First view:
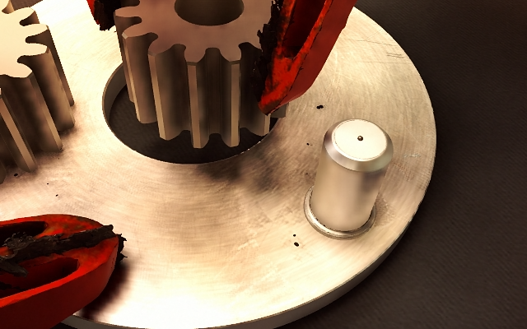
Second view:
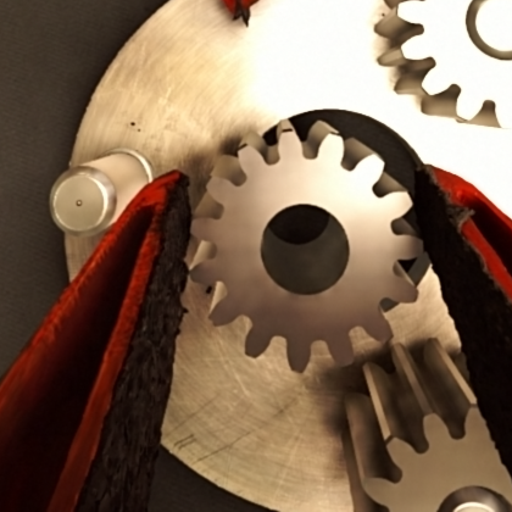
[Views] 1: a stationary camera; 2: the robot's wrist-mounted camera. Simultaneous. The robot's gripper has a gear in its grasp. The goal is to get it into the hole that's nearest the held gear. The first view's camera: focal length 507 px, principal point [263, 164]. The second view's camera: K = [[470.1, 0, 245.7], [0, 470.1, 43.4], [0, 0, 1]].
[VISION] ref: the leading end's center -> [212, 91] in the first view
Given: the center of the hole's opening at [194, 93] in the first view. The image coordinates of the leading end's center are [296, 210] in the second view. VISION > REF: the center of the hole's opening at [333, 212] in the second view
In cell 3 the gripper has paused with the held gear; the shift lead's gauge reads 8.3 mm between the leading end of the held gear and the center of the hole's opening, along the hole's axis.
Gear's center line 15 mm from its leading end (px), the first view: [210, 43]
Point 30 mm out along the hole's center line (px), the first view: [186, 2]
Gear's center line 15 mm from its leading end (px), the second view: [301, 230]
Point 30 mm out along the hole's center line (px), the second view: [350, 251]
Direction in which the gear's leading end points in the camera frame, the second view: [0.05, 0.08, 1.00]
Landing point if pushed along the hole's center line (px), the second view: [295, 202]
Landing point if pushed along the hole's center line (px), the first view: [213, 112]
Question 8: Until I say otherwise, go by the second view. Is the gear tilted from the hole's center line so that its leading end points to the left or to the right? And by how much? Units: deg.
1° left
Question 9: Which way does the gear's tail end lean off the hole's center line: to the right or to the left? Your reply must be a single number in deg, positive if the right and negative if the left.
1
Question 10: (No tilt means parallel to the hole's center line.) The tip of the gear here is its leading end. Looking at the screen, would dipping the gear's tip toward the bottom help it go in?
Yes
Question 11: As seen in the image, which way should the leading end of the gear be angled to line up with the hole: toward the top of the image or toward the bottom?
bottom
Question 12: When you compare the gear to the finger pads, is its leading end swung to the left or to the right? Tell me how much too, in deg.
0°
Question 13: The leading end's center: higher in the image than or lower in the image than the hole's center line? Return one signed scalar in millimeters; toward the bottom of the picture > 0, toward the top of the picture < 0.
-2.3
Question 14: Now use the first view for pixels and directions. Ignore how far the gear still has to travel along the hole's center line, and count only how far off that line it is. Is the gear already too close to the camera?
Yes
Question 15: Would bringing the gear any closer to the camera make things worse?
Yes
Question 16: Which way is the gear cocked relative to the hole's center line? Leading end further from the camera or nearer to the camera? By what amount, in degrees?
3° nearer
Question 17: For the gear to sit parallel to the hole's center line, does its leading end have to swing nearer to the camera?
No
